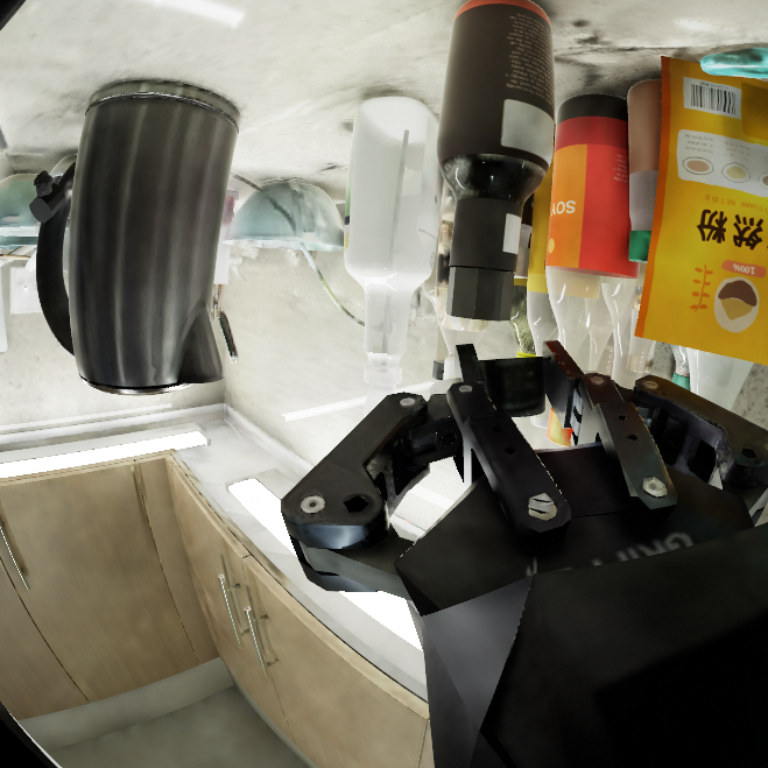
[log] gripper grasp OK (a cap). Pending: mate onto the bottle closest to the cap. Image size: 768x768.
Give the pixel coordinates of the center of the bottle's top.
(477, 316)
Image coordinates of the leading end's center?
(505, 358)
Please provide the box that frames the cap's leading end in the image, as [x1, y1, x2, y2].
[468, 356, 543, 361]
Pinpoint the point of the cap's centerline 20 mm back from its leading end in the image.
(508, 404)
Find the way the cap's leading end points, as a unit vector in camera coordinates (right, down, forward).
[-0.06, -1.00, 0.08]
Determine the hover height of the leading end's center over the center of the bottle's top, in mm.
16.6 mm
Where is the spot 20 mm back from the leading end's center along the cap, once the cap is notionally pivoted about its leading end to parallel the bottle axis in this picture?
(500, 402)
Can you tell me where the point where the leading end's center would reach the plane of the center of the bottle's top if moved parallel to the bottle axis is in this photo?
(510, 320)
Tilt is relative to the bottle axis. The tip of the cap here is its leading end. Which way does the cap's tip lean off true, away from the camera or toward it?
Away
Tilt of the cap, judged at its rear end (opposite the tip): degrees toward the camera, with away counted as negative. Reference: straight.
11.2°
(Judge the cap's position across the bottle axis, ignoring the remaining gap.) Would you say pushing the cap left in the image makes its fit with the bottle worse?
No
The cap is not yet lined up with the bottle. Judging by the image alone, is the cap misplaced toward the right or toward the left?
Toward the right
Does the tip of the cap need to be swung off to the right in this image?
Yes.
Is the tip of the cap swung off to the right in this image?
No.
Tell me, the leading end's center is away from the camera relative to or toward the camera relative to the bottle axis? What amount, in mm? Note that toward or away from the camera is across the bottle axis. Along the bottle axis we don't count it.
Hard to tell from this view: probably between 7.0 mm toward and 17.0 mm away. A closer look or another angle would help.
